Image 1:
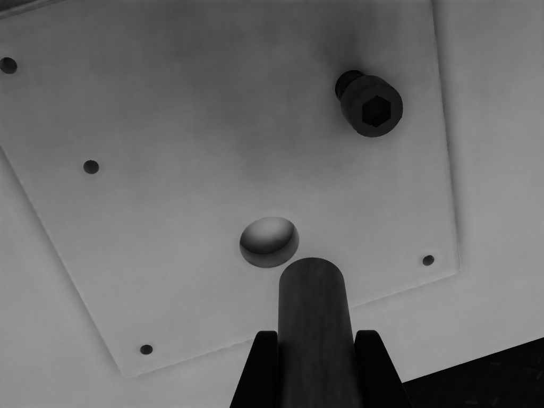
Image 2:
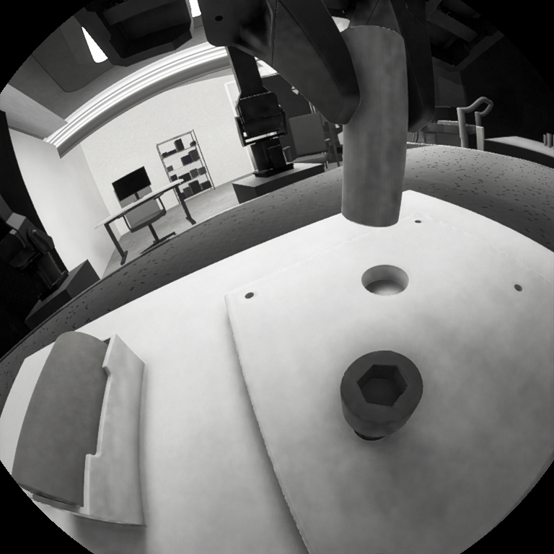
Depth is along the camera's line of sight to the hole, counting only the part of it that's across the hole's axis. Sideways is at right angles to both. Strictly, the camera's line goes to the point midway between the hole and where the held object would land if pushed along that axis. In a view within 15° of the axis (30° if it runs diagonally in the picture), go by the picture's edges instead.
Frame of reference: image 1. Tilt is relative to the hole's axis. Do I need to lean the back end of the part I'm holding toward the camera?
No.
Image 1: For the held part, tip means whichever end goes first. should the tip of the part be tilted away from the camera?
no
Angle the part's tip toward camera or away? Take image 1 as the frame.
toward
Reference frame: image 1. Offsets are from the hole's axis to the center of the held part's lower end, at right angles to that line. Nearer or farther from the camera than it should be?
nearer
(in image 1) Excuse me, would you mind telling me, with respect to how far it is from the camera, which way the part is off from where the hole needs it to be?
Too near the camera
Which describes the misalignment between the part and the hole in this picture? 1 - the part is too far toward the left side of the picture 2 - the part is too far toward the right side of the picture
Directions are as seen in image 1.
2
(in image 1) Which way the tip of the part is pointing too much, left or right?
It points too much to the right.
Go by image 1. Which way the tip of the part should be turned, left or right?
It should be turned to the left.
